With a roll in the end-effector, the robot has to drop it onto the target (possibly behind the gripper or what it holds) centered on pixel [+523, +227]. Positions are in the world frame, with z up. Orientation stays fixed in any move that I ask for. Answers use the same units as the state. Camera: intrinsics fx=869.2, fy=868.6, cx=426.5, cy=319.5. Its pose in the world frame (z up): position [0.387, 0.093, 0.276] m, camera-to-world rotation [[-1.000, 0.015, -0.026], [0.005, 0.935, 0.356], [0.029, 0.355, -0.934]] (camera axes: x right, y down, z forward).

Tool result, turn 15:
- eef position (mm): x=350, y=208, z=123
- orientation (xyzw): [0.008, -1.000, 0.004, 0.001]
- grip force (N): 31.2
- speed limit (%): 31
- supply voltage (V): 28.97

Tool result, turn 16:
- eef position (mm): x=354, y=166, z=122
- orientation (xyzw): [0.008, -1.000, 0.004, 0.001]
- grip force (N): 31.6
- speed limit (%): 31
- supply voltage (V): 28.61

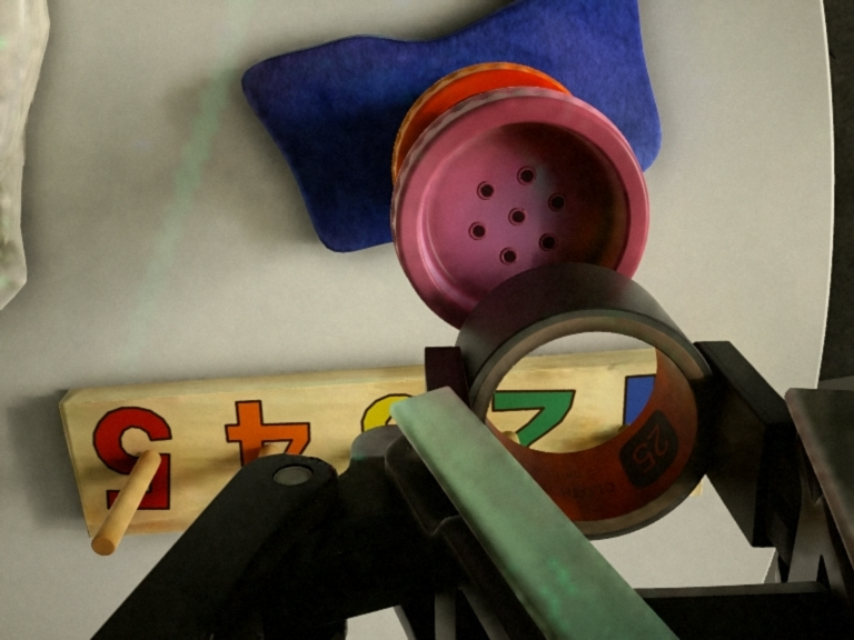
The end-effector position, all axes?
x=354, y=166, z=122

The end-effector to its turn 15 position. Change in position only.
x=-4, y=42, z=1

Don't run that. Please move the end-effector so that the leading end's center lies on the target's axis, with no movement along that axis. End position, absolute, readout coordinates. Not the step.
x=363, y=137, z=122
